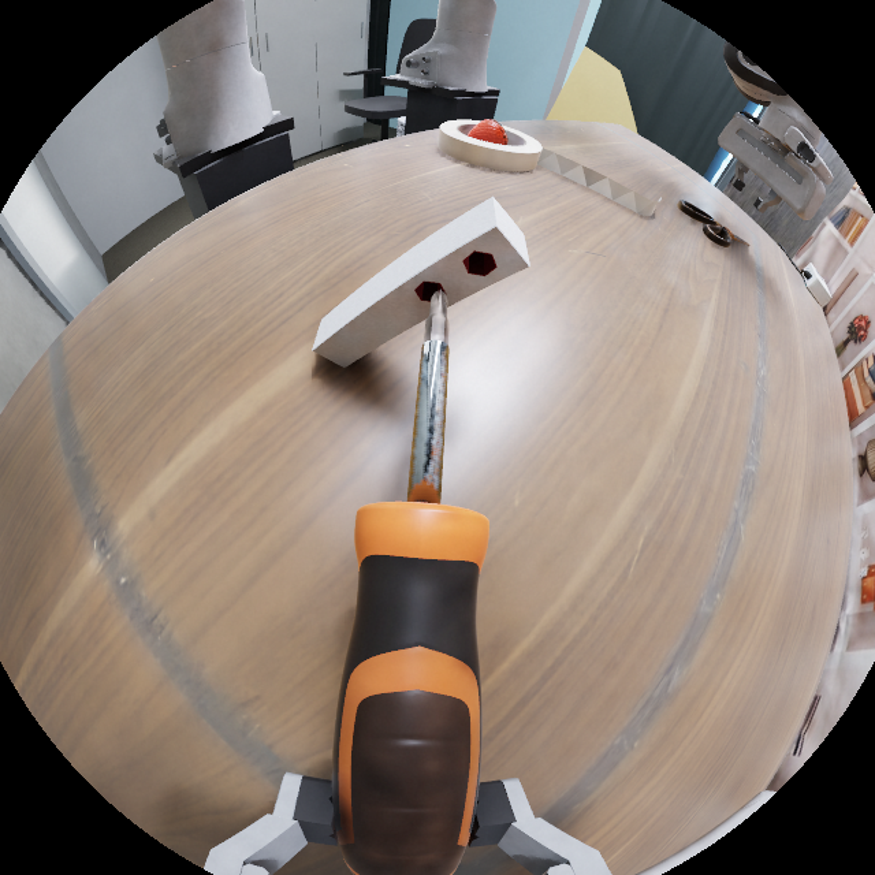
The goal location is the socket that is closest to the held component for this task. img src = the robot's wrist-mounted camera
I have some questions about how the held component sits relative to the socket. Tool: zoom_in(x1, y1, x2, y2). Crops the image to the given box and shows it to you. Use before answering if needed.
zoom_in(360, 220, 500, 360)
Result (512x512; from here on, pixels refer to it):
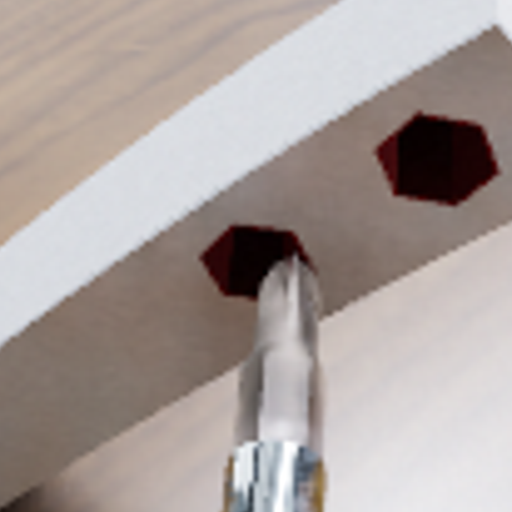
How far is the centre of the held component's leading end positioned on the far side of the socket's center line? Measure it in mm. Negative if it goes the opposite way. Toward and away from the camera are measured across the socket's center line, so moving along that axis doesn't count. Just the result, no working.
-4
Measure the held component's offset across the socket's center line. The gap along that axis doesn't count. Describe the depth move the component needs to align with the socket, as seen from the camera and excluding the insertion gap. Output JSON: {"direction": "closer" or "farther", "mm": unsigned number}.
{"direction": "farther", "mm": 4}
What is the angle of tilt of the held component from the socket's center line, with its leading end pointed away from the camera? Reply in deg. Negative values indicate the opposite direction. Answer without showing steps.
-0.2
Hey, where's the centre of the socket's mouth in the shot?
(257, 264)
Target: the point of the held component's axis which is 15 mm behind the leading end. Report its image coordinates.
(283, 382)
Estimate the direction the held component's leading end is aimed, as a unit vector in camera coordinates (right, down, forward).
[0.06, -0.93, 0.37]
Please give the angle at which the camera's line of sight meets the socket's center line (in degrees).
43.7°
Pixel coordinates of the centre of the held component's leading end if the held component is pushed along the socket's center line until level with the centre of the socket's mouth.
(295, 237)
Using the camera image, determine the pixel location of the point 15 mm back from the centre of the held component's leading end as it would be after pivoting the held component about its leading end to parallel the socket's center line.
(284, 381)
